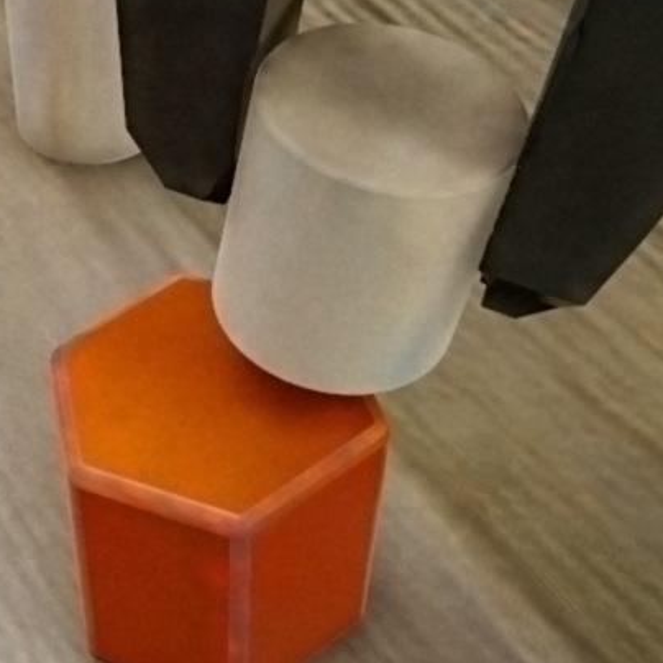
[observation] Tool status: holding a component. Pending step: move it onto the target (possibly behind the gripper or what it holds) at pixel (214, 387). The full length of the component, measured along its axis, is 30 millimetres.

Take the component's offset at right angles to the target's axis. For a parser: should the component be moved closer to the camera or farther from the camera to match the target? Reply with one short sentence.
It should be moved closer to the camera.

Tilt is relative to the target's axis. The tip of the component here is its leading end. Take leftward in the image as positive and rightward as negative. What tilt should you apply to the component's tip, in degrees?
-8°

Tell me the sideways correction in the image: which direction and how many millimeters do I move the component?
Left, 13.4 mm

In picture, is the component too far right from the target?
Yes
